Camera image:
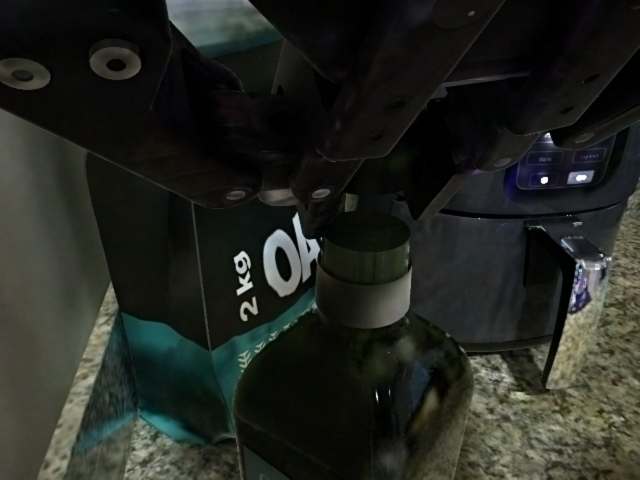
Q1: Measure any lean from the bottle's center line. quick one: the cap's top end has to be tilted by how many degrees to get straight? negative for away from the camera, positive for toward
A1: -3.8°
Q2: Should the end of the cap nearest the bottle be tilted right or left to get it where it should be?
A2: left
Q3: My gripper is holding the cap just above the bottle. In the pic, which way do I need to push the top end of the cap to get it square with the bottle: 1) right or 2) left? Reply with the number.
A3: 1
